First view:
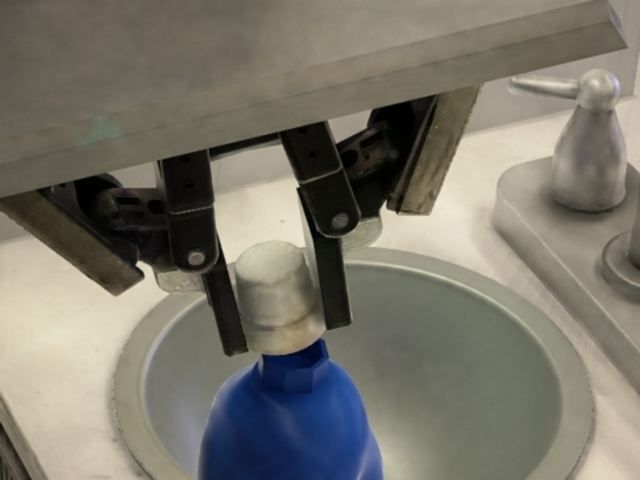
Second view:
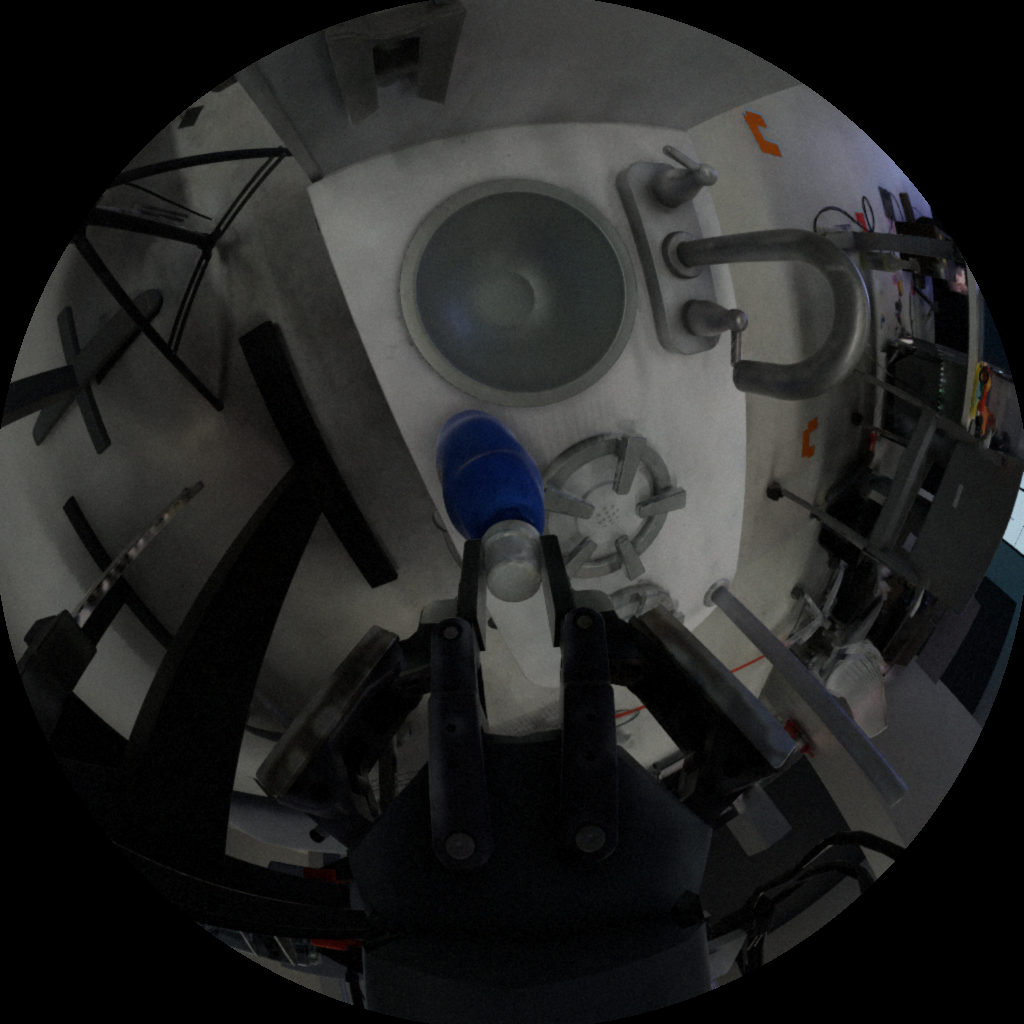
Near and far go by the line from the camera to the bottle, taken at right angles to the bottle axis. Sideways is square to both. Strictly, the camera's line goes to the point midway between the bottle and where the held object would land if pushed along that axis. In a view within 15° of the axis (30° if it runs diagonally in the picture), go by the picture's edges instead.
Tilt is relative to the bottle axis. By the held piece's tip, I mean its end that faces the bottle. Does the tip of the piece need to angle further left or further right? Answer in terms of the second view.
Further left
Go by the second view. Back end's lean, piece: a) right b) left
b
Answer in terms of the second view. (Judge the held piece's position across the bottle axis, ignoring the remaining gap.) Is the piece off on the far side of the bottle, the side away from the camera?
No
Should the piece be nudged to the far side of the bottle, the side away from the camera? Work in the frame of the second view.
Yes
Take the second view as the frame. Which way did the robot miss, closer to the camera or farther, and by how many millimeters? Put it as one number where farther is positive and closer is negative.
-1.5 mm
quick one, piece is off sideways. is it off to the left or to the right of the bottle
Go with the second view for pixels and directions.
to the left
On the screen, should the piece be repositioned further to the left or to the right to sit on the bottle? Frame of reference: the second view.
It should be repositioned further to the right.
